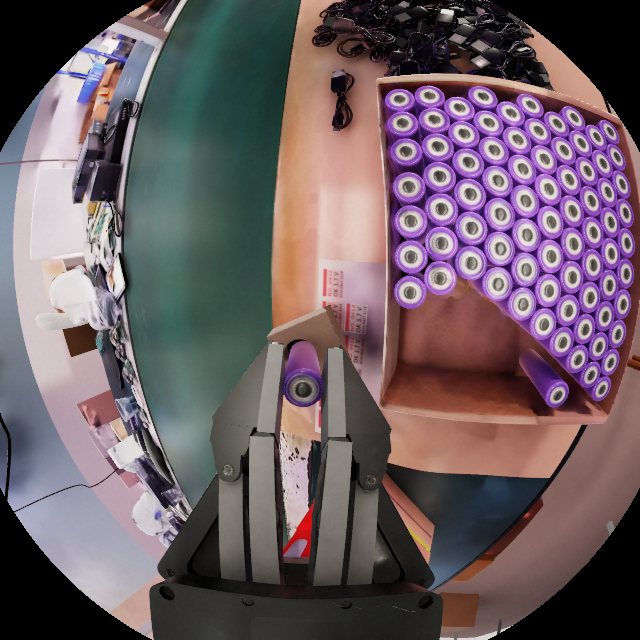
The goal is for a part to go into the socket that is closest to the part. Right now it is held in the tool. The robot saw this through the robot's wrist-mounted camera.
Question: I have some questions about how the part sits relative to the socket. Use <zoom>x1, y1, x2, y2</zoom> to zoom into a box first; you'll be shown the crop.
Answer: <zoom>250, 300, 350, 400</zoom>
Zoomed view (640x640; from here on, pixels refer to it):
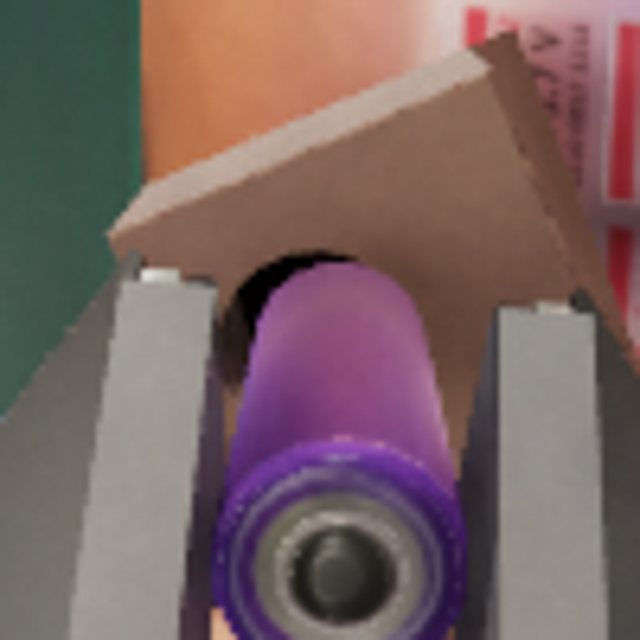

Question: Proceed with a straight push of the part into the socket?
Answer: Not yet. Shift the part 2.7 mm left and 2.1 mm down in the image. Then slide it straight in.

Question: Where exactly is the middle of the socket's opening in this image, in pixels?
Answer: [316, 348]

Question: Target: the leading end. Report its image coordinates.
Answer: [340, 342]

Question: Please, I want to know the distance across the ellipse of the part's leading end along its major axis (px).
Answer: 170 px

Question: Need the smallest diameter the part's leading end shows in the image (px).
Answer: 162 px

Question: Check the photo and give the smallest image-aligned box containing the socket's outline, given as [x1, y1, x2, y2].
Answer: [217, 251, 415, 441]

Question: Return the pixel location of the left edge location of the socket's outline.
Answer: [217, 348]

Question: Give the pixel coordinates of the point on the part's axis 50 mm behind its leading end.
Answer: [339, 502]

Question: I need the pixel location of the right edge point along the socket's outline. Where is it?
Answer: [415, 346]

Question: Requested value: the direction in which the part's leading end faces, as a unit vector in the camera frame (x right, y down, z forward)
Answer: [-0.06, -0.11, 0.99]

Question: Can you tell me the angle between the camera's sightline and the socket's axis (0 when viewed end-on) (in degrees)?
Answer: 15°

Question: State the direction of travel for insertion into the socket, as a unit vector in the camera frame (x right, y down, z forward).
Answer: [-0.06, -0.12, 0.99]

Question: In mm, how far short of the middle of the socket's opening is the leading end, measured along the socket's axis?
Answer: Hard to tell when looking along the axis: about 2 to 21 mm. A look from the side would help.

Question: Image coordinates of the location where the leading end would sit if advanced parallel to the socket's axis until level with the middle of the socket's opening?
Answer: [340, 329]
